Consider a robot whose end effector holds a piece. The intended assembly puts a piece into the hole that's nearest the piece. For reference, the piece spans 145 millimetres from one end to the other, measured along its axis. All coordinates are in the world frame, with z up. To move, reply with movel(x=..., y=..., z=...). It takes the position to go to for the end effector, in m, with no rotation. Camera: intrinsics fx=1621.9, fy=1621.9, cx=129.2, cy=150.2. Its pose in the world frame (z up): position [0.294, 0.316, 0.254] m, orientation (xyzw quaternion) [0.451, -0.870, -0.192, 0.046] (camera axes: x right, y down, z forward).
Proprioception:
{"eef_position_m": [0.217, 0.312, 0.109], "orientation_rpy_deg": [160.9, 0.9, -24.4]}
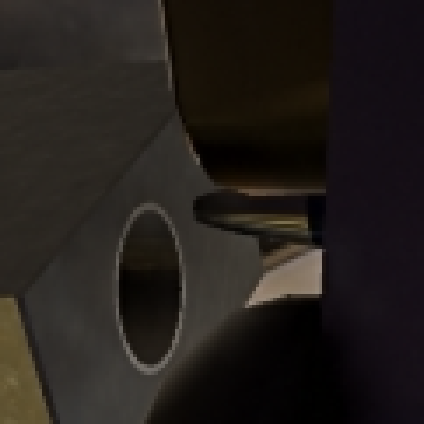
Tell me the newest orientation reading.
[160.9, 0.9, -24.4]
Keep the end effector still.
movel(x=0.217, y=0.312, z=0.109)
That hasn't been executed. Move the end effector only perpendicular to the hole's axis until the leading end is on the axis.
movel(x=0.212, y=0.316, z=0.115)
